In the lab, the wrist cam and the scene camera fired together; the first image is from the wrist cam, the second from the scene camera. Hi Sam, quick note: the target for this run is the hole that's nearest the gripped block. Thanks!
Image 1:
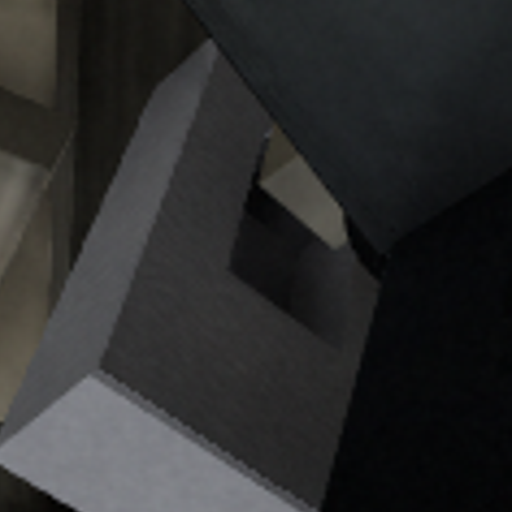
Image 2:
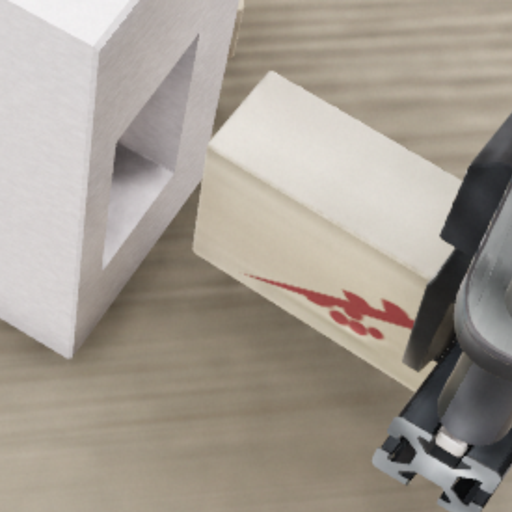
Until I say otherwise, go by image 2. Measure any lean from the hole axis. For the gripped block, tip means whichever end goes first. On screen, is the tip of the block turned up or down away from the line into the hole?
up

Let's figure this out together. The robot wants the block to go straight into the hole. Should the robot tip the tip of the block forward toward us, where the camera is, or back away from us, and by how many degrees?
Forward toward us, 3 degrees.

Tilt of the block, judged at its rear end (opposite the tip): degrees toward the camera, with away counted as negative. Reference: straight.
3°

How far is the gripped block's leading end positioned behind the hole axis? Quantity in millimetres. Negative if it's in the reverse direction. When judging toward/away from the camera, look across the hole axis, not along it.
+6

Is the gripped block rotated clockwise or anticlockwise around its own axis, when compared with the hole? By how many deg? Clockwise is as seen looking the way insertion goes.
Anticlockwise, 1°

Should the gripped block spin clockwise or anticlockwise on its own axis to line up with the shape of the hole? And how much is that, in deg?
Clockwise, 1°

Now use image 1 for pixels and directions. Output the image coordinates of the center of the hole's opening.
(301, 233)

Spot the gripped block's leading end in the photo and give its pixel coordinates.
(309, 156)

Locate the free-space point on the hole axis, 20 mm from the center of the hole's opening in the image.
(400, 154)

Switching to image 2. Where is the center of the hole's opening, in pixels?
(147, 159)

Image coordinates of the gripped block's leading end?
(227, 164)

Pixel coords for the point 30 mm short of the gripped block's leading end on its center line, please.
(414, 278)

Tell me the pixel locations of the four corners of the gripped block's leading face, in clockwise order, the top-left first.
(269, 67), (247, 182), (190, 252), (205, 143)

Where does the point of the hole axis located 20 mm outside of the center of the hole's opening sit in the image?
(275, 230)

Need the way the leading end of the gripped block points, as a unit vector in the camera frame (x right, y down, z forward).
[-0.79, -0.54, 0.29]

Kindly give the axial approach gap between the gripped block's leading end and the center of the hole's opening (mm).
9 mm

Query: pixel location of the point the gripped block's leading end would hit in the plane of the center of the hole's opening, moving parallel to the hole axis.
(173, 134)

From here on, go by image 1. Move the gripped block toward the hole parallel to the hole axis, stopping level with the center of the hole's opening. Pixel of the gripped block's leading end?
(267, 191)
